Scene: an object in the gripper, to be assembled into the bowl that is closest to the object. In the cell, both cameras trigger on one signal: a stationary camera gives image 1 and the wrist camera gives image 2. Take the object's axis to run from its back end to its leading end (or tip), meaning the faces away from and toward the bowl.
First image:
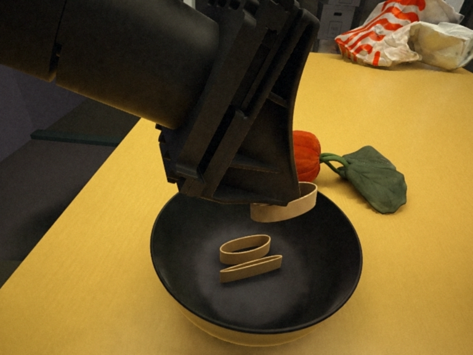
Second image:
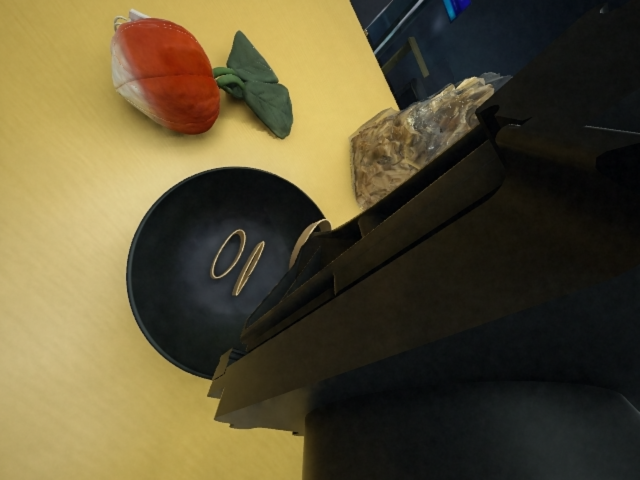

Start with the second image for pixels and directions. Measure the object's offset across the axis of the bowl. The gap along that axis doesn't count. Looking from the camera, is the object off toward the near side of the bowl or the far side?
Far side
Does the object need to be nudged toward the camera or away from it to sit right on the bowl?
Toward it
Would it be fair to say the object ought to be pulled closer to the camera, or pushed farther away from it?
pulled
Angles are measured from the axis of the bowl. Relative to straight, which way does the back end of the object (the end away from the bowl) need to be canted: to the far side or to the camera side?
Far side
